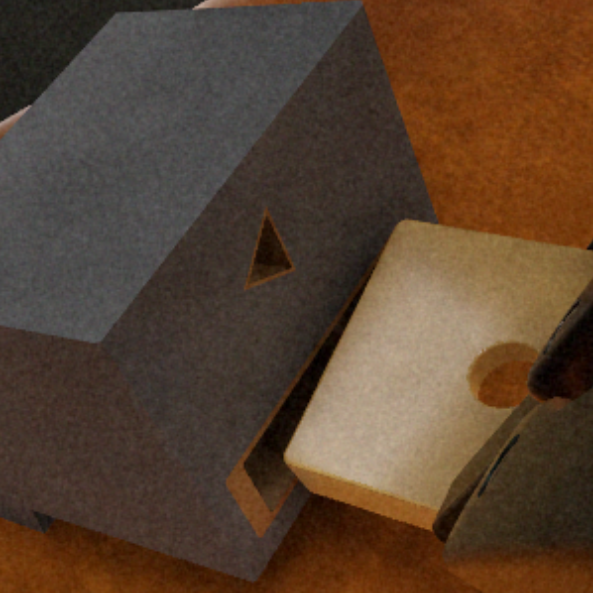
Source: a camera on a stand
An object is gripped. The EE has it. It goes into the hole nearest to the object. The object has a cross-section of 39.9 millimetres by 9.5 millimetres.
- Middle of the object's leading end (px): [351, 352]
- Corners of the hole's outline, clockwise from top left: [383, 252], [404, 305], [271, 513], [242, 465]
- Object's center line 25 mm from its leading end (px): [518, 393]
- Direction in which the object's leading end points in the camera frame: [-0.81, -0.26, 0.53]
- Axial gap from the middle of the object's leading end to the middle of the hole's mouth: 4 mm
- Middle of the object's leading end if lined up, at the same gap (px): [350, 383]
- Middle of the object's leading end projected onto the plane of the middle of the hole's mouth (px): [330, 349]

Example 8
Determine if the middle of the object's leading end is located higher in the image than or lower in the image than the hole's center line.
Higher

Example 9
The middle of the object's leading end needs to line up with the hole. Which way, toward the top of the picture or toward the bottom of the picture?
Down

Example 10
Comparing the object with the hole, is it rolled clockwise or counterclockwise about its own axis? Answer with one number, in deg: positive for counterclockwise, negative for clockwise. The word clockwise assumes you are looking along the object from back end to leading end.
+12

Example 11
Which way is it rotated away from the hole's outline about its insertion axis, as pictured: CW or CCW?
CCW

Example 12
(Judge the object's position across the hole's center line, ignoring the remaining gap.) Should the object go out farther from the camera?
Yes

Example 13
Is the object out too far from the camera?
No

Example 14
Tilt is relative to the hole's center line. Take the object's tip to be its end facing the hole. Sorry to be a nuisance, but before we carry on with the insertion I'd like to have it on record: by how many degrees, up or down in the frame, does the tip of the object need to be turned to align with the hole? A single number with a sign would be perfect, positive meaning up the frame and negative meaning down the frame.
-4°

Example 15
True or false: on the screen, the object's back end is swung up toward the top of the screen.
False

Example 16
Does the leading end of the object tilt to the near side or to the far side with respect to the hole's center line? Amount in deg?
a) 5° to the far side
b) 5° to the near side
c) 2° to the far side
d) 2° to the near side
b
